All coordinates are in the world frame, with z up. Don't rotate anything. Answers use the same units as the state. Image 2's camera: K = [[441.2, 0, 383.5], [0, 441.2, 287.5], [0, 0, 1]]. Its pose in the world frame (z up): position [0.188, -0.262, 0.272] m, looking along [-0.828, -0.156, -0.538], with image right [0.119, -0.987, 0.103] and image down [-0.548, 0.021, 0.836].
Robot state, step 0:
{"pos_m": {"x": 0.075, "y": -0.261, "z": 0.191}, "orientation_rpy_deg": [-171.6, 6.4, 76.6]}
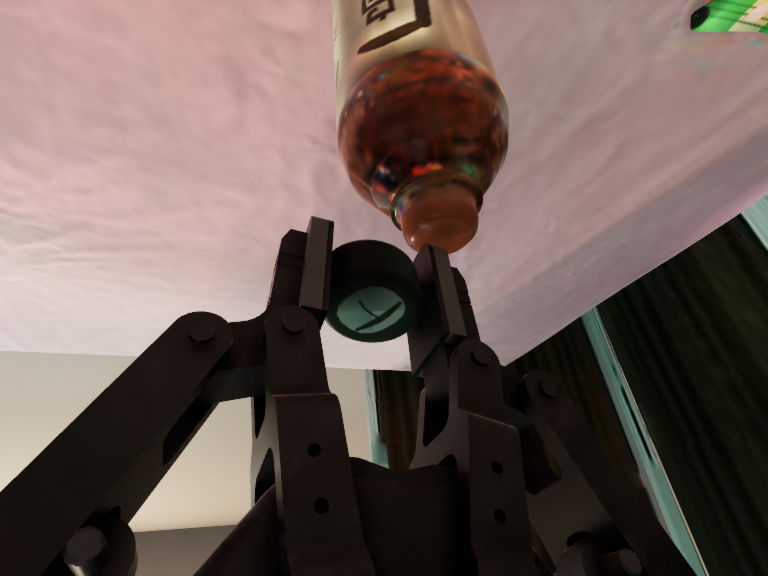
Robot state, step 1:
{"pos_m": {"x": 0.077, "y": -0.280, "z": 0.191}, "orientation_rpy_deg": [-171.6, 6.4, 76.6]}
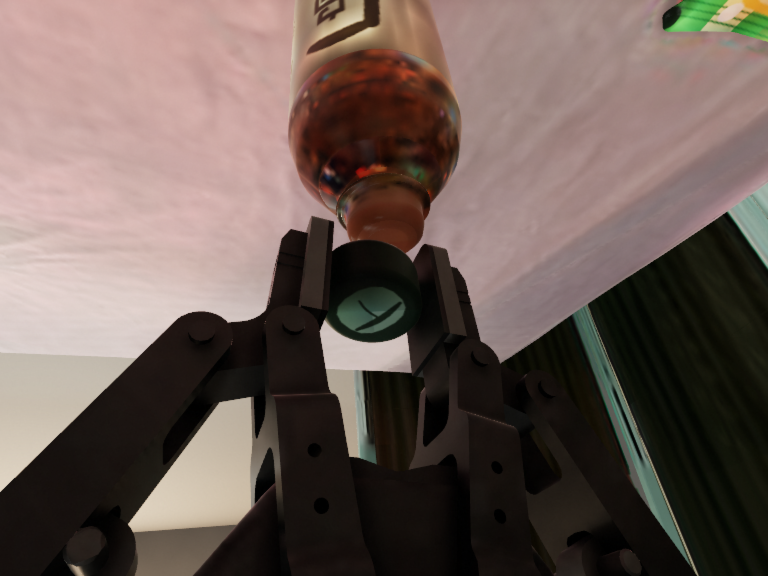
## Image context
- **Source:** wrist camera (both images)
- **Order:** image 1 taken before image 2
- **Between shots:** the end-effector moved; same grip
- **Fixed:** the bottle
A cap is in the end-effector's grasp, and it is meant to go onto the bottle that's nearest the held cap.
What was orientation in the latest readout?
[-171.6, 6.4, 76.6]
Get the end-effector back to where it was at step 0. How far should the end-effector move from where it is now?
{"x": -0.002, "y": 0.019, "z": 0.000}
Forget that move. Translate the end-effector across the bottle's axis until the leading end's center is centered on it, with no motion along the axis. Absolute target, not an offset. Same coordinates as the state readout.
{"x": 0.078, "y": -0.287, "z": 0.191}
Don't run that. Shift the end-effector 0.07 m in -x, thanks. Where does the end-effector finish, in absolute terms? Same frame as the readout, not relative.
{"x": 0.007, "y": -0.280, "z": 0.191}
